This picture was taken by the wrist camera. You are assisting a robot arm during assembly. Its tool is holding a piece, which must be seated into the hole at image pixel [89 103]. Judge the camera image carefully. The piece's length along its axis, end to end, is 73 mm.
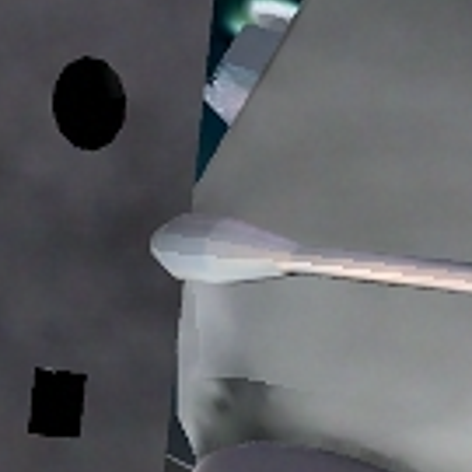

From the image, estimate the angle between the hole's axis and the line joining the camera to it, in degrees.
39
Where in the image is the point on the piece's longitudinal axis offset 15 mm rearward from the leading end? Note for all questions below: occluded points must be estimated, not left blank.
(310, 260)
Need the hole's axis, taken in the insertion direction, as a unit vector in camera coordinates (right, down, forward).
[-0.74, -0.04, 0.68]
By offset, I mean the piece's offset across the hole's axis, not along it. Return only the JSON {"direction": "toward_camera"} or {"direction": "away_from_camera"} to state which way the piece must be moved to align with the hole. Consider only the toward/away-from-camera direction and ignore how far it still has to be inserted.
{"direction": "toward_camera"}
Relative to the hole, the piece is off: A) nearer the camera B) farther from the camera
B
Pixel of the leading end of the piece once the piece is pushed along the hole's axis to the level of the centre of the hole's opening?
(147, 243)
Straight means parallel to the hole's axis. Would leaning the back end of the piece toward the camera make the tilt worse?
Yes
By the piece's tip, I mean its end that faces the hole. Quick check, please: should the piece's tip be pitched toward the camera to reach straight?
Yes
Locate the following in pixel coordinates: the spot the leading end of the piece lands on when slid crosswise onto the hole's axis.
(105, 103)
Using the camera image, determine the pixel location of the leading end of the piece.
(163, 243)
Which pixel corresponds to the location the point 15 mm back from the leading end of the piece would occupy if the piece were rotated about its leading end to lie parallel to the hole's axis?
(316, 249)
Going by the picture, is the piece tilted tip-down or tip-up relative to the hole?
tip-up
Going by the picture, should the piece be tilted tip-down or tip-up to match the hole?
tip-down
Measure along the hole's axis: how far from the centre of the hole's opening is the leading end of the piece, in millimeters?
1.7 mm
